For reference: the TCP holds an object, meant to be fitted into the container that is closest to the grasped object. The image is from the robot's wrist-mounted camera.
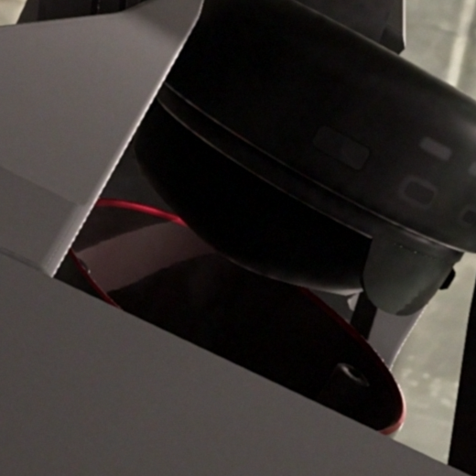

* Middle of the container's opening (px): (235, 299)
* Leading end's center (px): (237, 240)
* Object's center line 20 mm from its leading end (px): (290, 144)
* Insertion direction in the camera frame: [-0.49, 0.87, 0.07]
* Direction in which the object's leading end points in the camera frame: [-0.48, 0.87, 0.08]
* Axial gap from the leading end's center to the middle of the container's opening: 6.4 mm
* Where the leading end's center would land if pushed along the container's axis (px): (219, 270)

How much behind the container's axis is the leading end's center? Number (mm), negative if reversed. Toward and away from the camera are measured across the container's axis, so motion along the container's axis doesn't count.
9.7

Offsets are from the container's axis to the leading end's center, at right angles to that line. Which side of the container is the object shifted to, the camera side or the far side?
The far side, 9.7 mm.

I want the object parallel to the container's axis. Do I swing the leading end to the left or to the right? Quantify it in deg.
0 degrees

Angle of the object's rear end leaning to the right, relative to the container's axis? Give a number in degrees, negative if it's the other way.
0

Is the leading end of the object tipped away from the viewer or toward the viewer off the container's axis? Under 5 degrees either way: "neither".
neither
